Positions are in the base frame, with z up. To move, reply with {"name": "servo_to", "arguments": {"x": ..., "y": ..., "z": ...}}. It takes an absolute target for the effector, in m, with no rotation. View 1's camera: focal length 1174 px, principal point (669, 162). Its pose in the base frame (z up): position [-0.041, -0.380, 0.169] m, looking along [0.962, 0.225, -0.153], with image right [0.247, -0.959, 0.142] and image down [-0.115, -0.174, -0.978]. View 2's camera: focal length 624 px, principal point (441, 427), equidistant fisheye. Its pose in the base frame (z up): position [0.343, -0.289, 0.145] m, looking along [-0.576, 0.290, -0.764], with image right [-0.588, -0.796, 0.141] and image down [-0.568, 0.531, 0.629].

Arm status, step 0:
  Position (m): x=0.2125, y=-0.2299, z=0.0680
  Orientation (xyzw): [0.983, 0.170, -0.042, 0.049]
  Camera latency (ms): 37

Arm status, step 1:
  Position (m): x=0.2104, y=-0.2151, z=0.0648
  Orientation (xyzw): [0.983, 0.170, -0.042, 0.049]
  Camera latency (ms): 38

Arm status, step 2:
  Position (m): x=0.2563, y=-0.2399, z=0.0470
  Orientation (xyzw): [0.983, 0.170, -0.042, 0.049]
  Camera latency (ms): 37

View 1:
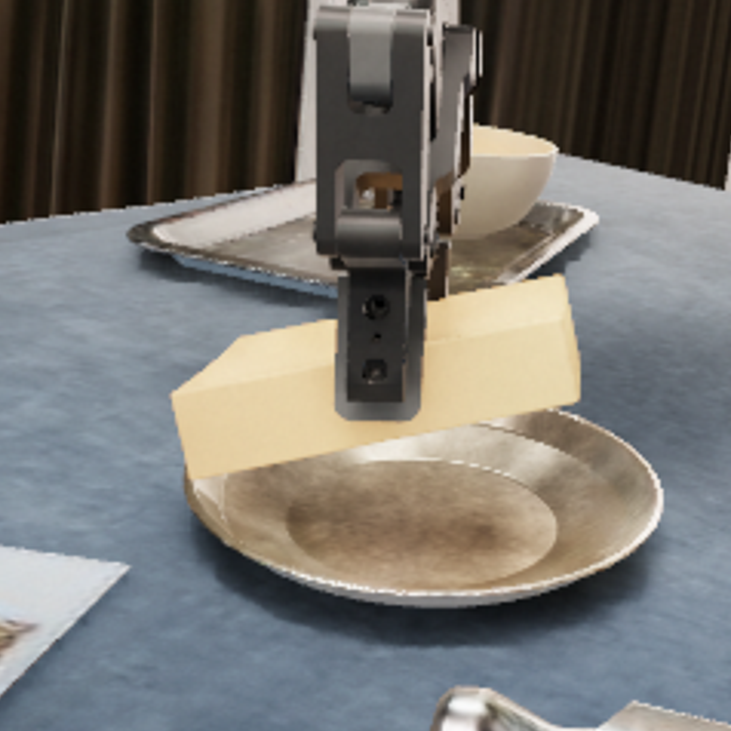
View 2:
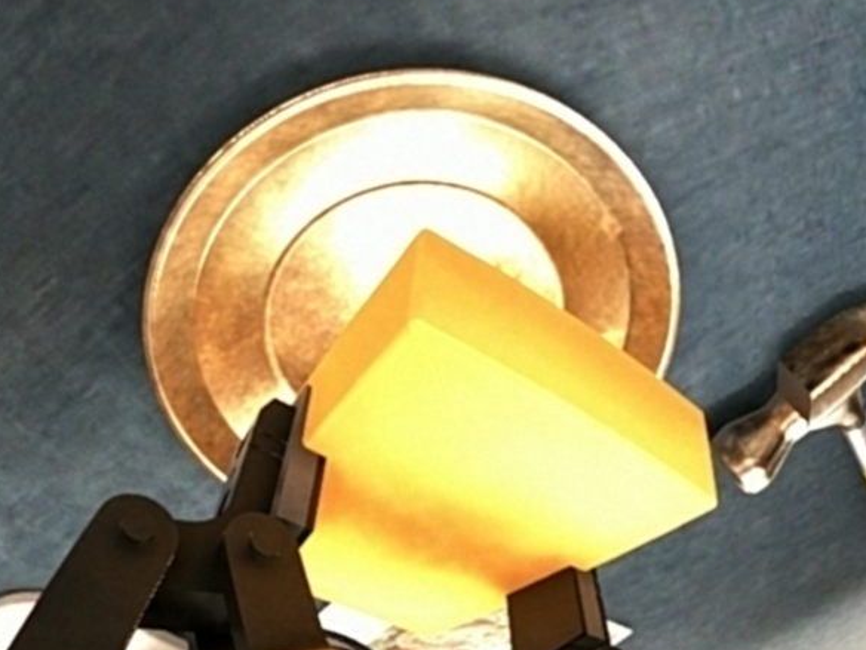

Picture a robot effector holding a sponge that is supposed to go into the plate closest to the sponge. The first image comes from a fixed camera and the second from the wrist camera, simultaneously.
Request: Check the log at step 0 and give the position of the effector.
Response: x=0.2125, y=-0.2299, z=0.0680
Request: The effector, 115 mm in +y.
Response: {"name": "servo_to", "arguments": {"x": 0.2563, "y": -0.1249, "z": 0.0470}}
